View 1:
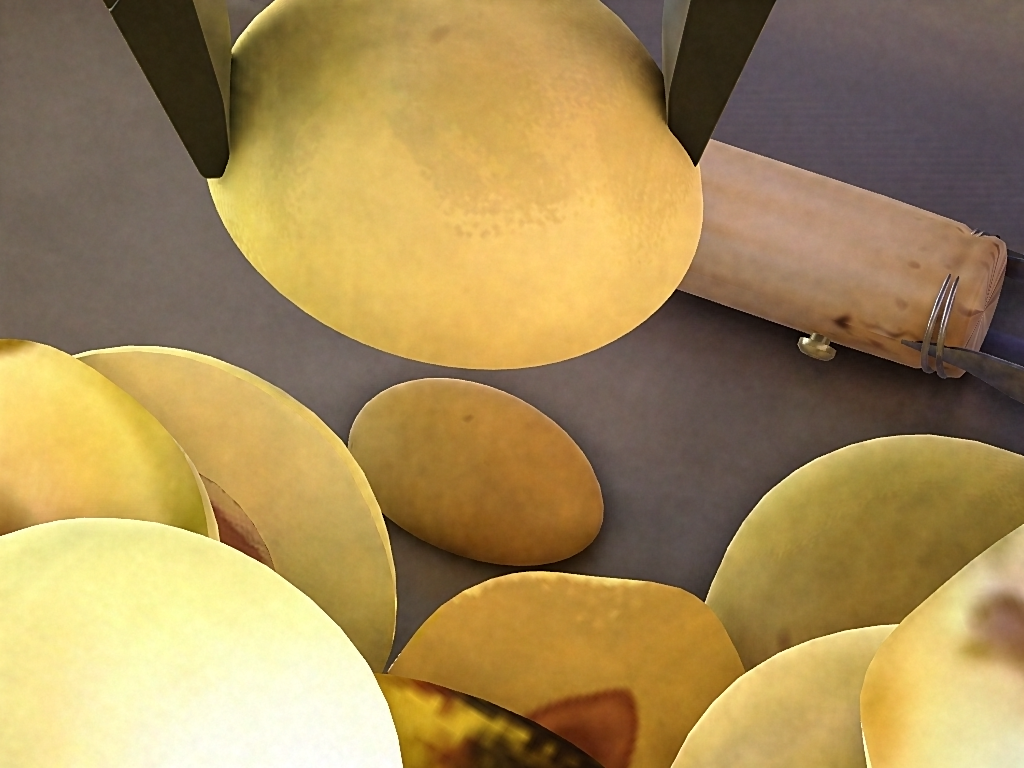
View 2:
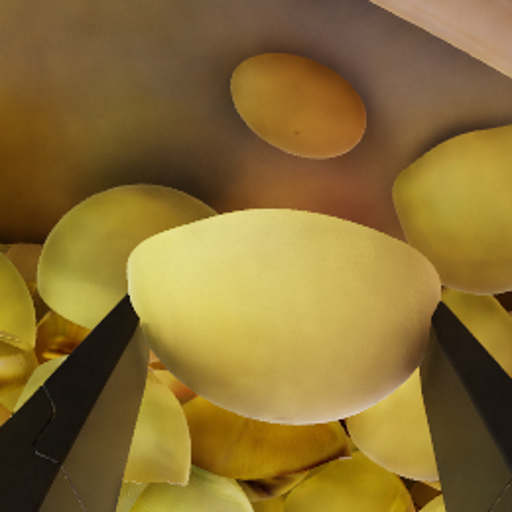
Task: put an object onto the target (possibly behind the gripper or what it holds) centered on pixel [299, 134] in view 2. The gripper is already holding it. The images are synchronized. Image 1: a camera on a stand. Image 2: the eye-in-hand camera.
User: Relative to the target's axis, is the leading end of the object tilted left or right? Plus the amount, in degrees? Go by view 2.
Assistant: Right, 1°
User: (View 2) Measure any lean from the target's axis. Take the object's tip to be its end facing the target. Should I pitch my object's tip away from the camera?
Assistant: Yes.
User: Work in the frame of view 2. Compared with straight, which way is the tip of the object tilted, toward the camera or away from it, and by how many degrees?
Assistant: Toward the camera, 11°
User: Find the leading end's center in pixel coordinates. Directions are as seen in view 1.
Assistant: [451, 177]
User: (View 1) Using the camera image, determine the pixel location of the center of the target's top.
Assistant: [473, 422]
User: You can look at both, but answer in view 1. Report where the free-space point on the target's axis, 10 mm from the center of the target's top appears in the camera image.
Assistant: [474, 375]
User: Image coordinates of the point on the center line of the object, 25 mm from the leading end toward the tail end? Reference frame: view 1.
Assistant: [452, 63]
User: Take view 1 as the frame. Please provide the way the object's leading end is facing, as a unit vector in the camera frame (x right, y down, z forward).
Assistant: [-0.02, 0.54, 0.84]
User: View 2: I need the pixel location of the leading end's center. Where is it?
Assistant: [288, 286]
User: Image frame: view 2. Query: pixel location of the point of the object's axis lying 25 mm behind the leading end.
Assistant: [289, 399]
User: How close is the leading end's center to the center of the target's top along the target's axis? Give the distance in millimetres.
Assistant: 48.8 mm
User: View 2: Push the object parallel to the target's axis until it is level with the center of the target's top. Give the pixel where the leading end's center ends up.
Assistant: [285, 134]
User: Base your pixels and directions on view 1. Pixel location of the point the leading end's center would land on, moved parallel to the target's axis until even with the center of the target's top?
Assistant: [447, 422]
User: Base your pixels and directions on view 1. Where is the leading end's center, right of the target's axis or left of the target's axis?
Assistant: Left
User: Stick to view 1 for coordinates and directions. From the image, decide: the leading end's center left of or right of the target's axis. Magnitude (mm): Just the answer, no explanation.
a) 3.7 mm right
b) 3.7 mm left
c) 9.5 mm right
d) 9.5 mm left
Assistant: b
